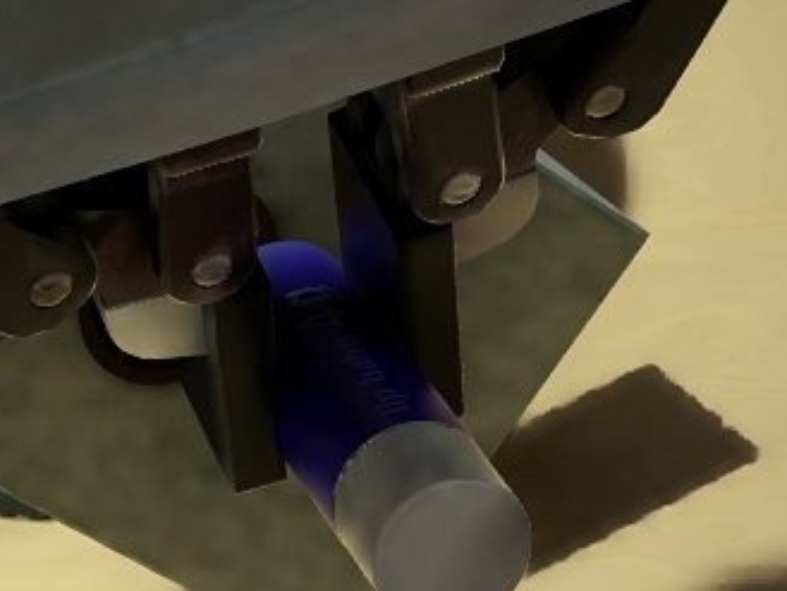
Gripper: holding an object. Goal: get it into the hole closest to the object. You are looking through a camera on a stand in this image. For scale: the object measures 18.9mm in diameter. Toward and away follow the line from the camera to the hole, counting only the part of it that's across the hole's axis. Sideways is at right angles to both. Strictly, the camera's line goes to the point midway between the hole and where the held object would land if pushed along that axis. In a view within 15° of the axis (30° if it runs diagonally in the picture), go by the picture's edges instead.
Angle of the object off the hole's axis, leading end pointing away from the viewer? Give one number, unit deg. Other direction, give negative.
12.9
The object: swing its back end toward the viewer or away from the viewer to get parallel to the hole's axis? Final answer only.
Away
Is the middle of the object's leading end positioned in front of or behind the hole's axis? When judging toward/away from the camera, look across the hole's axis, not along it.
Behind
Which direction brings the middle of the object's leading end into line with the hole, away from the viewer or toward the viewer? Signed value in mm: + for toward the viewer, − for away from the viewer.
9.7
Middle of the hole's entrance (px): [179, 281]
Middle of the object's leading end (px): [277, 311]
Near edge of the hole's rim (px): [121, 231]
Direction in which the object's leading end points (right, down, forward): [-0.25, -0.44, 0.86]
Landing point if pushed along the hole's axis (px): [252, 289]
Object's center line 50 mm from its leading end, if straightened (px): [498, 503]
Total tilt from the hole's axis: 14.4°
